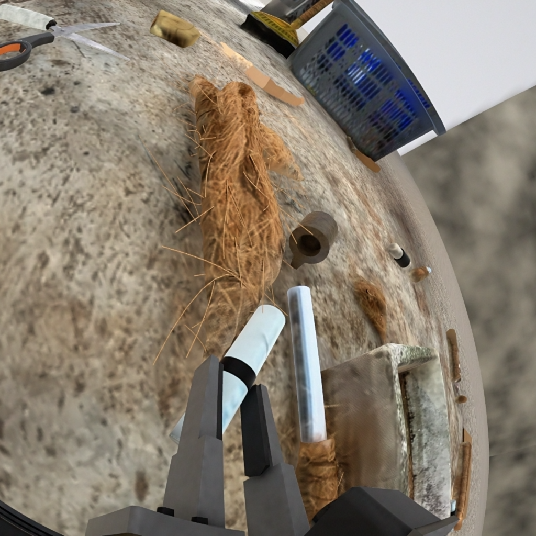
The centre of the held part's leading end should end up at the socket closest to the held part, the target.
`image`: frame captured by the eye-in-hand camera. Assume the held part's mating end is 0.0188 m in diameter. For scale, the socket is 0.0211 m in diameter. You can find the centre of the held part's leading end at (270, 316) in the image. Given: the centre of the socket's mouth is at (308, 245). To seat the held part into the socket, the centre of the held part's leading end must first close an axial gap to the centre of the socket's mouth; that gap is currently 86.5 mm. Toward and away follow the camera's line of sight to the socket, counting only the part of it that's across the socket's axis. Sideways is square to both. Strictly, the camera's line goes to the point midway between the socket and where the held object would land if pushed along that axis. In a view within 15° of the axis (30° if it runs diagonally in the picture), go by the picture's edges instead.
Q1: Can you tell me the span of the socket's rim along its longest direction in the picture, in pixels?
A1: 25 px

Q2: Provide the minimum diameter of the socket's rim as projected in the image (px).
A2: 21 px

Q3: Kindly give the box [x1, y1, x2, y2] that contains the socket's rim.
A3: [296, 234, 320, 256]

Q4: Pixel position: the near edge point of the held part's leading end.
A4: (276, 307)

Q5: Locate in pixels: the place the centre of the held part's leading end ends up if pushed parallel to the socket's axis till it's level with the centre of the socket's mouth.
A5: (312, 250)

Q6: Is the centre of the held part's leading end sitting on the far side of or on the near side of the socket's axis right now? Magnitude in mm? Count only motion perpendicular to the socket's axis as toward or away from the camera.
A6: far side, 2 mm
